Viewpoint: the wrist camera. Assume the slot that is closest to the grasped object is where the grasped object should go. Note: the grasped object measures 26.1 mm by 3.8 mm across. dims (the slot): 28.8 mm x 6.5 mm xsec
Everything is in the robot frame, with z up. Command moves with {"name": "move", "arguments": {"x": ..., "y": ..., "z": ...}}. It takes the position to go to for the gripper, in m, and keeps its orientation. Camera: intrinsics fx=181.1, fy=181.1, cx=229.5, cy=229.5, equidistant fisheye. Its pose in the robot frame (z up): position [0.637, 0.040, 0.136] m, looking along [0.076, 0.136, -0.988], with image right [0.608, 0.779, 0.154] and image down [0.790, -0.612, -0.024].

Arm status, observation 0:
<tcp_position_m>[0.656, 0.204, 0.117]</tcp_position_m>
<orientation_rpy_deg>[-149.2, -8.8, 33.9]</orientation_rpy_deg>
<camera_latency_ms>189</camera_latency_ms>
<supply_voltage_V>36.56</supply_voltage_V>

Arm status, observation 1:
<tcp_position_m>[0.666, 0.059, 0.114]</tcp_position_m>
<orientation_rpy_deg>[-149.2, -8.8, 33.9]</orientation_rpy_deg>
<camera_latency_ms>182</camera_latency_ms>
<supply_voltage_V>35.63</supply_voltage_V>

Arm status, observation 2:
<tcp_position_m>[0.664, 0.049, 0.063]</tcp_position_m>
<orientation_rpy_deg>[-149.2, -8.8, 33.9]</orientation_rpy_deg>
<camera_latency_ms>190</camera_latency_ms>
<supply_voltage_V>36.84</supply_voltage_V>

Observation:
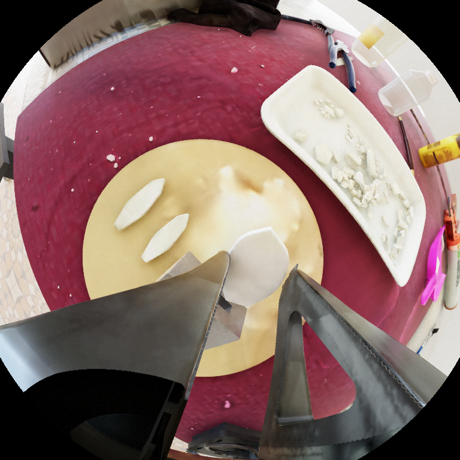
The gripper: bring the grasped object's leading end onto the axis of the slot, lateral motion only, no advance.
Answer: {"name": "move", "arguments": {"x": 0.653, "y": 0.049, "z": 0.062}}
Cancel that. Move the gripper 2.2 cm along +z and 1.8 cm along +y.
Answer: {"name": "move", "arguments": {"x": 0.664, "y": 0.067, "z": 0.085}}
